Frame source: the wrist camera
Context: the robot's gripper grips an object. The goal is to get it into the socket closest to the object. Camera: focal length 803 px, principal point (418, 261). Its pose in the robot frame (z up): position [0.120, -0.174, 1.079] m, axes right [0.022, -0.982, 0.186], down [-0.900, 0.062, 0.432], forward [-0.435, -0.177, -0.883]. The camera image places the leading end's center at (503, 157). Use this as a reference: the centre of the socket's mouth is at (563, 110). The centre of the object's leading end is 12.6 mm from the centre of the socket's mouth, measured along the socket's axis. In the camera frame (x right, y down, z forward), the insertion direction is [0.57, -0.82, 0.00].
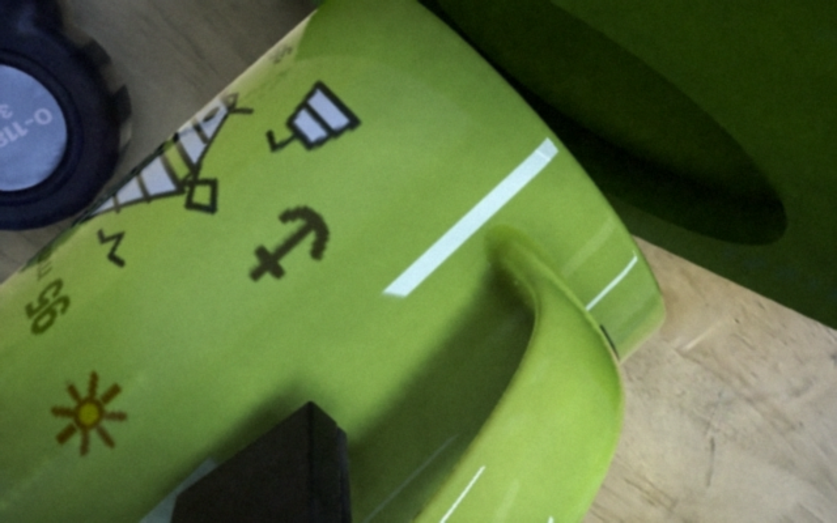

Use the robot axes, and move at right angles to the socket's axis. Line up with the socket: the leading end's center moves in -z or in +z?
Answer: +z
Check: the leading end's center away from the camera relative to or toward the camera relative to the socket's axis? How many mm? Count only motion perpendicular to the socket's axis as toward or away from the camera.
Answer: away, 4 mm
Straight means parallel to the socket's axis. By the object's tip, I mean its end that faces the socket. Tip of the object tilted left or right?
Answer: Right
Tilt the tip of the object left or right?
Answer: Left
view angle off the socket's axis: 76°
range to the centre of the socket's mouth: 15.0 cm
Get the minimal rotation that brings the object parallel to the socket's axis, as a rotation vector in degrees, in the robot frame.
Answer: [5, 1, 12]
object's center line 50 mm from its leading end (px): (302, 336)
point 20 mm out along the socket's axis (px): (500, 201)
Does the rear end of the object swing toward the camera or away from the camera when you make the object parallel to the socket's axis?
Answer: away
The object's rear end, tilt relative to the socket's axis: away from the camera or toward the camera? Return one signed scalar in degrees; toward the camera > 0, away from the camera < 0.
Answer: 2
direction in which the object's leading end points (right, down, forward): [0.75, -0.67, 0.02]
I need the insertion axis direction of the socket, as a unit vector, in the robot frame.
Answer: [0.75, -0.61, -0.25]
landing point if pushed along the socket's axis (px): (541, 102)
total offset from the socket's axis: 6 mm
